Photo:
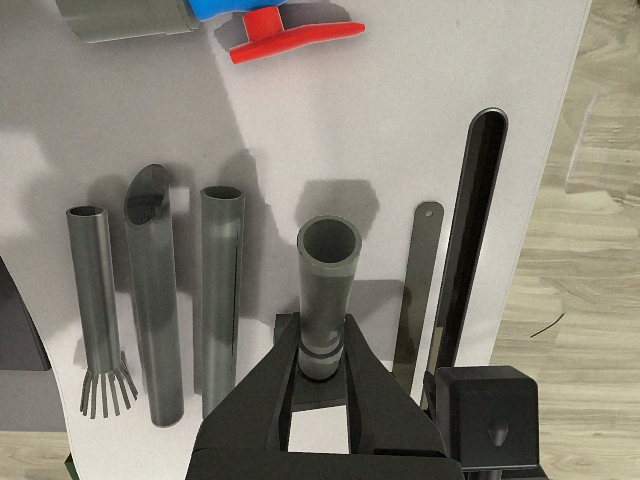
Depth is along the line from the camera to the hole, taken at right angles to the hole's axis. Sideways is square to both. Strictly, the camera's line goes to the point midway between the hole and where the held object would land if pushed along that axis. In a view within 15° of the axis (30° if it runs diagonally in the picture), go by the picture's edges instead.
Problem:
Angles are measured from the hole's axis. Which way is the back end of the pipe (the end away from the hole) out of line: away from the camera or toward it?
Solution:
Toward it

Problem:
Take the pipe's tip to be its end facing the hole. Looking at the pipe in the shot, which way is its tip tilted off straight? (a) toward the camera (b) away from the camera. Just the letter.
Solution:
b

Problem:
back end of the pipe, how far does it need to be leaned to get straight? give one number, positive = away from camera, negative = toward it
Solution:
+5°

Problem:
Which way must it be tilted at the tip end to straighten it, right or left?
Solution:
left
